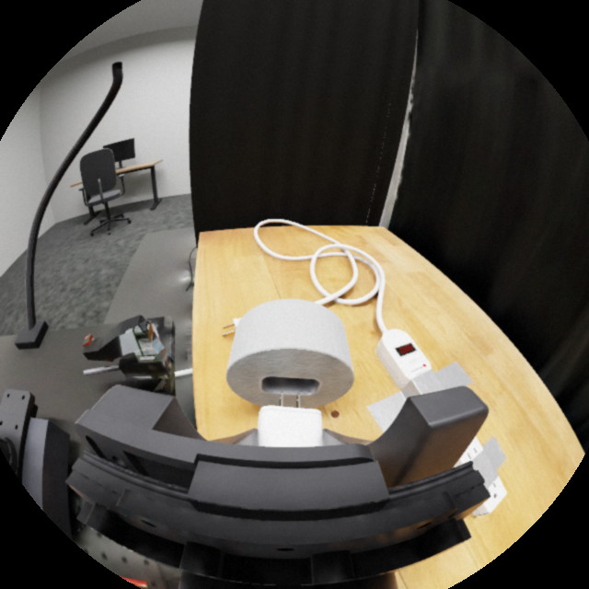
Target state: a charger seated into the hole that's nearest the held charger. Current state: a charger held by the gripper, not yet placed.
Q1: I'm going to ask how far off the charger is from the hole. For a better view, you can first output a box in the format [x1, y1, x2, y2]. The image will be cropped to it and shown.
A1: [220, 330, 340, 450]
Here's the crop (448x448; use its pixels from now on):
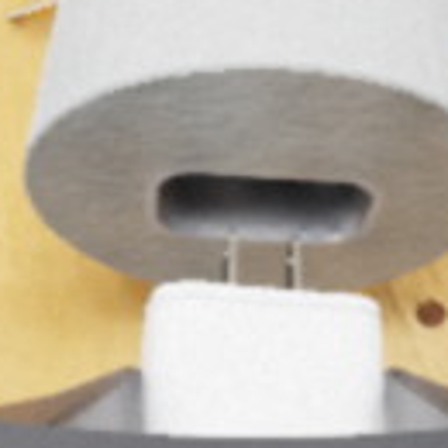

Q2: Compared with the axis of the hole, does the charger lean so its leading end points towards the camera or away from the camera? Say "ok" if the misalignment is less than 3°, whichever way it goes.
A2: ok
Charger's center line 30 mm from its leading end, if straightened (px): [260, 379]
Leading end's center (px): [261, 238]
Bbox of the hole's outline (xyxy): [156, 173, 371, 242]
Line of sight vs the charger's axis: 65°

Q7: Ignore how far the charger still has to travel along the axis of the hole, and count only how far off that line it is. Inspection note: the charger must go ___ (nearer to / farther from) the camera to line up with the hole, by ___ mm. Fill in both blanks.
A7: Farther from, 7.8 mm

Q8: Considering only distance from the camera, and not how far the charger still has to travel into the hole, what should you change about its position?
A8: Move it farther from the camera

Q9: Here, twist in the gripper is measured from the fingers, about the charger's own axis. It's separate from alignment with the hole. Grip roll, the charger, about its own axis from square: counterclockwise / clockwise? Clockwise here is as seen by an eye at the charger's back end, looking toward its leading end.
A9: Clockwise

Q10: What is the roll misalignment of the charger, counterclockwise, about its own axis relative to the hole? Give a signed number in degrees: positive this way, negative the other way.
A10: -8

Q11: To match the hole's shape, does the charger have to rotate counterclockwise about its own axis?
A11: Yes
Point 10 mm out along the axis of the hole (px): [262, 252]
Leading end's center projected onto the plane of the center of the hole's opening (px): [262, 193]
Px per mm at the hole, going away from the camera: 2.2
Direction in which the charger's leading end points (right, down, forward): [-0.01, -0.64, 0.76]
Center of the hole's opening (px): [262, 211]

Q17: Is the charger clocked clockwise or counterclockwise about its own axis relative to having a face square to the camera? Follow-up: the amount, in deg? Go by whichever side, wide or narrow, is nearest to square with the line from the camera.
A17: Clockwise, 14°
